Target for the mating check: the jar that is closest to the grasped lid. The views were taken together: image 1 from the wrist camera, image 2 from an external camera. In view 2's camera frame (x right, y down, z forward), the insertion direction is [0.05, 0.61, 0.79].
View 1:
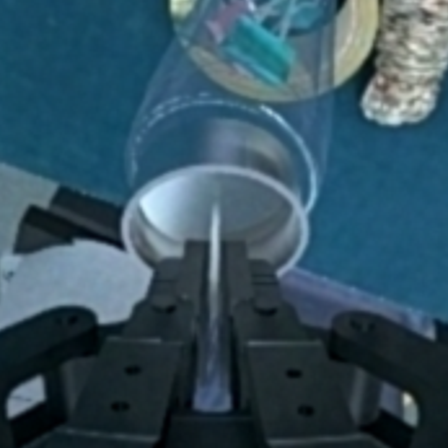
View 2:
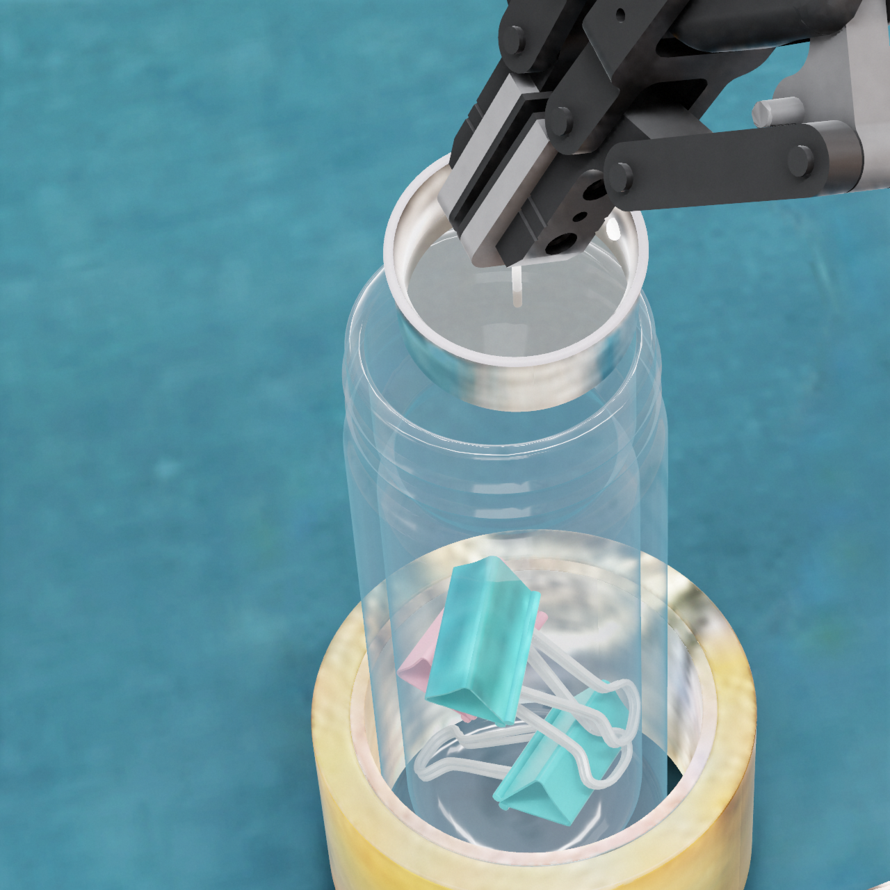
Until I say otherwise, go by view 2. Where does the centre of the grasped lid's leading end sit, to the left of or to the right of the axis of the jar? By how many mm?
3.9 mm right
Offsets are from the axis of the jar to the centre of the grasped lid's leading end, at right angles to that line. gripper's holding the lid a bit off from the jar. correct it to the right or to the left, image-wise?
to the left
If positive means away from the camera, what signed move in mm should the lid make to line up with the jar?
-1.9 mm
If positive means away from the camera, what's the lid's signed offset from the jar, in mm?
+1.9 mm
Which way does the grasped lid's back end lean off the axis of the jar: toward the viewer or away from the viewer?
Toward
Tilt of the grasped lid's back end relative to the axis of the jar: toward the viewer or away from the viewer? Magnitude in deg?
11 degrees toward
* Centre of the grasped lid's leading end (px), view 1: (215, 182)
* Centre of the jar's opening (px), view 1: (220, 180)
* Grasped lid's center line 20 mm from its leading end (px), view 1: (215, 232)
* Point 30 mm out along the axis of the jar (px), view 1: (200, 248)
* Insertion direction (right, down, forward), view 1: [0.21, -0.68, 0.70]
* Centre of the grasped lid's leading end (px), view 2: (517, 305)
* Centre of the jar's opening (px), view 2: (499, 334)
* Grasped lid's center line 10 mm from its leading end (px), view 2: (516, 279)
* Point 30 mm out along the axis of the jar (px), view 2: (494, 233)
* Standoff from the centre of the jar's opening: 6.3 mm
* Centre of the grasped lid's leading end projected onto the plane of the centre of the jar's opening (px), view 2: (518, 325)
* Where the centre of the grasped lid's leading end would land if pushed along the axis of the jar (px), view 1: (219, 169)
